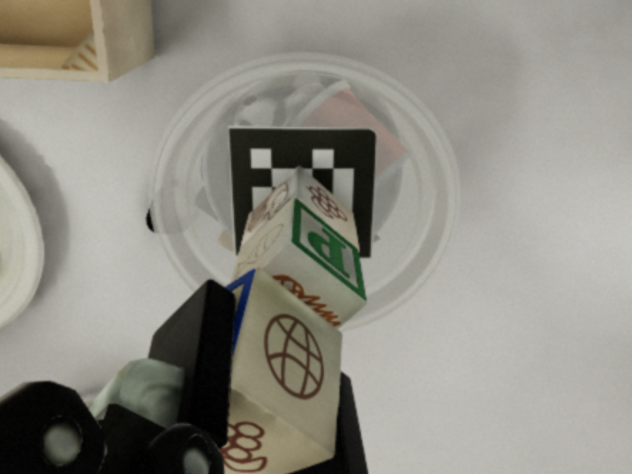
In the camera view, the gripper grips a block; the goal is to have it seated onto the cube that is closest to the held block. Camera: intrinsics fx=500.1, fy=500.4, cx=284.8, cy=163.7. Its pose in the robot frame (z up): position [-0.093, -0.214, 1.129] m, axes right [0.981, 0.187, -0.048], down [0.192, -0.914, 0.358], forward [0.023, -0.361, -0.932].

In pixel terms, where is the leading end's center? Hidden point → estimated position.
[260, 323]
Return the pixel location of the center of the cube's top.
[295, 305]
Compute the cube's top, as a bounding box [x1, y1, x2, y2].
[222, 240, 369, 364]
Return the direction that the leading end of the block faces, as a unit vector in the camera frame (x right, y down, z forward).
[0.14, -0.56, 0.82]
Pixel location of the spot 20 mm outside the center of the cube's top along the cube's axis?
[292, 356]
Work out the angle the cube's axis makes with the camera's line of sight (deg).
36.8
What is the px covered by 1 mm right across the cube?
3.5
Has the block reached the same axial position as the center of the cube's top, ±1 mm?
No
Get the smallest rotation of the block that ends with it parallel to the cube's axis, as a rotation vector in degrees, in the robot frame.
[-14, 3, 0]
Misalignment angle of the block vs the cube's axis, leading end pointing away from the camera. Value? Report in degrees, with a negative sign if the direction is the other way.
-13.6
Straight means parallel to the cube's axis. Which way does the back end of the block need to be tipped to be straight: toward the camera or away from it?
The back end needs to be tipped toward the camera.
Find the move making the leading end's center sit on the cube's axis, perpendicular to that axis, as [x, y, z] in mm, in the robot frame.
[9.4, -5.4, 0.0]
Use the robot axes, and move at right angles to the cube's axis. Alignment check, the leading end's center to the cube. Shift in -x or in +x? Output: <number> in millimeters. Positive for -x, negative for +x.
-9.4
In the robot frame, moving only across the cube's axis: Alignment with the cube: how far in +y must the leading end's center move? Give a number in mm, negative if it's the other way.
-5.4
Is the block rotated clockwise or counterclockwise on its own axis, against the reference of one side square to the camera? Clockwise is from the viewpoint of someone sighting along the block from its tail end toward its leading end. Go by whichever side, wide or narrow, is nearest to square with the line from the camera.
Clockwise
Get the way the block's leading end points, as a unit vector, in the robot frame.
[0.05, 0.24, -0.97]
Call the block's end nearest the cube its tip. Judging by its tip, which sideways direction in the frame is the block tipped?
Right
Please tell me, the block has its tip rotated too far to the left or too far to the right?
Too far to the right.
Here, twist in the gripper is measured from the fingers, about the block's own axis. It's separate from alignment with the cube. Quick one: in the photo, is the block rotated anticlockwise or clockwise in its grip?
It's rotated clockwise in its grip.
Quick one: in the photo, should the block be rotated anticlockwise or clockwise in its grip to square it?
It should be rotated anticlockwise in its grip.
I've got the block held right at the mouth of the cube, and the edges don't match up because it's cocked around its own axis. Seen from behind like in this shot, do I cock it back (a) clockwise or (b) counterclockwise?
b
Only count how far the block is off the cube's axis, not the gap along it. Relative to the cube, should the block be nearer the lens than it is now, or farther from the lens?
Farther
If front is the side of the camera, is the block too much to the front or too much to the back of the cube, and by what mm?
Too much to the front, 6.3 mm.
